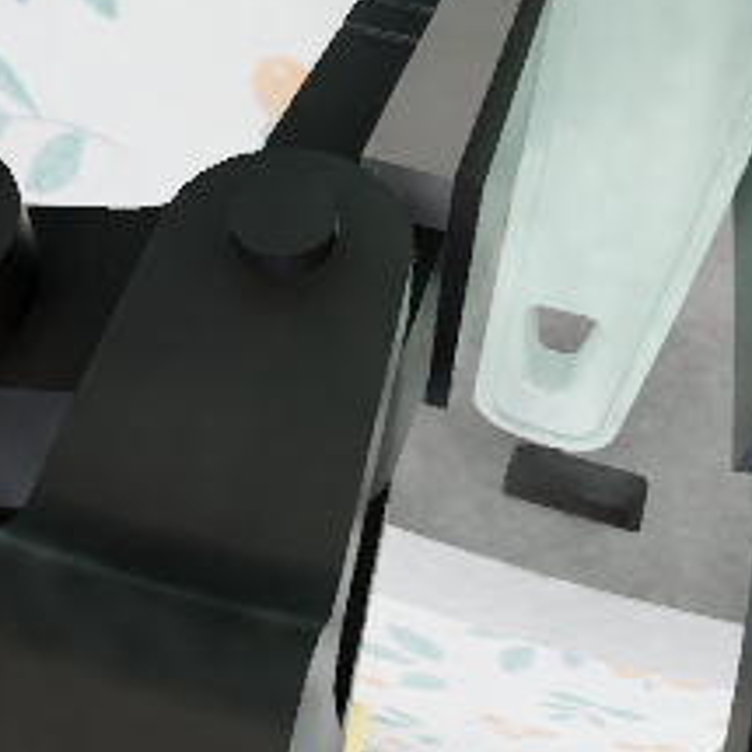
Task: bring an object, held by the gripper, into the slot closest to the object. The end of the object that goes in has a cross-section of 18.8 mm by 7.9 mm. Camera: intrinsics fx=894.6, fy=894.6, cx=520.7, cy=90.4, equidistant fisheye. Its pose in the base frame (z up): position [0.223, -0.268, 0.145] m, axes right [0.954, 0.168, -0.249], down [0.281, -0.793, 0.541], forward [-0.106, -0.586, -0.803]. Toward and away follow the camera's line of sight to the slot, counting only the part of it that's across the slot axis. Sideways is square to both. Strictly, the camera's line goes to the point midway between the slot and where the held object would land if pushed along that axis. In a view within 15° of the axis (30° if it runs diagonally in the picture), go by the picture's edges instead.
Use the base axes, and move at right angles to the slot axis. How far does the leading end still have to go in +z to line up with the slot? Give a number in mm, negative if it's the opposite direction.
0

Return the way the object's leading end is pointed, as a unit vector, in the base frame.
[-0.02, -1.00, -0.05]

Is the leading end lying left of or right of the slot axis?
Left

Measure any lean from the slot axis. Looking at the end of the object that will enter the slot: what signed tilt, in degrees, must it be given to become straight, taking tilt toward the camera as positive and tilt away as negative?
3°

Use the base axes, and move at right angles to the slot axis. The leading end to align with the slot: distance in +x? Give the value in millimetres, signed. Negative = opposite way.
8

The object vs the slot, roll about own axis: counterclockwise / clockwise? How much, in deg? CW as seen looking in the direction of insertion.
0 degrees

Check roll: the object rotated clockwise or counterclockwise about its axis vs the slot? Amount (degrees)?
0 degrees

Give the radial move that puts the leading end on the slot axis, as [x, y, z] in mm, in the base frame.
[8.3, 0.0, -0.3]

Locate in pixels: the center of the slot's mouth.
[577, 486]

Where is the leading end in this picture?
[541, 418]

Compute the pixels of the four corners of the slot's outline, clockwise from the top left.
[517, 438], [650, 477], [639, 533], [499, 493]

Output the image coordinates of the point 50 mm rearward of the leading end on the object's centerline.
[645, 152]

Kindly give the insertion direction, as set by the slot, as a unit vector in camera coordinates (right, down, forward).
[-0.17, 0.79, 0.59]

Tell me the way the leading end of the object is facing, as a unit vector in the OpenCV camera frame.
[-0.17, 0.76, 0.63]

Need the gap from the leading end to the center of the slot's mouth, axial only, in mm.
15 mm

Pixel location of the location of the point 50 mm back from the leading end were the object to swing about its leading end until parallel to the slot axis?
[638, 132]

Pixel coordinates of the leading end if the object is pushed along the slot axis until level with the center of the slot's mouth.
[522, 471]
